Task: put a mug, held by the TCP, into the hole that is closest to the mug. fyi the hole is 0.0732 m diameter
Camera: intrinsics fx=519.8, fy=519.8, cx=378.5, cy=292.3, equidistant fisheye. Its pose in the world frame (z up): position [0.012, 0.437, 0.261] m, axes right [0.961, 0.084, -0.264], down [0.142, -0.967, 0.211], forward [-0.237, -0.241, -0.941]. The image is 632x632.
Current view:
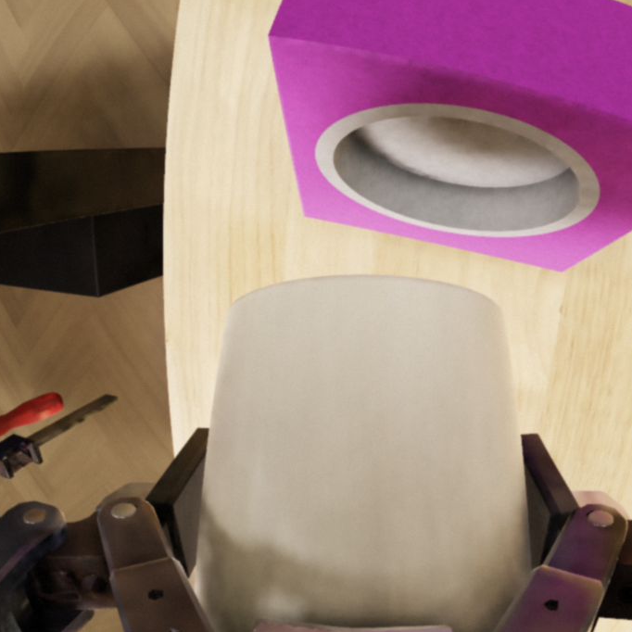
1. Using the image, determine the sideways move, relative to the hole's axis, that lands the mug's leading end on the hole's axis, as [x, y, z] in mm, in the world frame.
[14.7, -6.3, -12.7]
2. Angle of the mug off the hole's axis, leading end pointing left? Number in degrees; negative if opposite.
+11.1
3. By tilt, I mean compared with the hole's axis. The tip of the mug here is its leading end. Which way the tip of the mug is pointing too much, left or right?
It points too much to the left.
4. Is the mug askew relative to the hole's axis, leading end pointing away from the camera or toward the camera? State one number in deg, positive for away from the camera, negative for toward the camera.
+6.5
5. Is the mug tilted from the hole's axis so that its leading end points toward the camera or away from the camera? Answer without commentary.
Away
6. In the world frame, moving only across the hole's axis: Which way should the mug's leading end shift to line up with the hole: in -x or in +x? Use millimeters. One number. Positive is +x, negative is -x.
+14.7
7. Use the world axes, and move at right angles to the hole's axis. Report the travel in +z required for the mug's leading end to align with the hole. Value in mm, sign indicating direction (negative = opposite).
-12.7
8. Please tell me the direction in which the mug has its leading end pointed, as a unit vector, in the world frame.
[-0.21, 0.84, -0.50]
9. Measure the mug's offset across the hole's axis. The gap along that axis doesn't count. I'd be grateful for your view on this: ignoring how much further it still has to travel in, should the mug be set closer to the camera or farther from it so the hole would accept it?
farther
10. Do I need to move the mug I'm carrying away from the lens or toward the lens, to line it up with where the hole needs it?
I need to move it away from the lens.
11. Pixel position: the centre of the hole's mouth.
(455,184)
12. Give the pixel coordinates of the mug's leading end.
(365,319)
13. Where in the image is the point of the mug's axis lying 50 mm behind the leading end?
(364,523)
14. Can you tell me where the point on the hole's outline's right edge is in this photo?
(573,210)
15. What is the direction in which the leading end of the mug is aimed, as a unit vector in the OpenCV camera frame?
[0.00, -0.95, 0.32]
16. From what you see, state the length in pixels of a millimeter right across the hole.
3.4
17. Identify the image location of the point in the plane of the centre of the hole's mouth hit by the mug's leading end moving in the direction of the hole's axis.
(399,157)
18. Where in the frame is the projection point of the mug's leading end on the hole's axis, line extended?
(429,338)
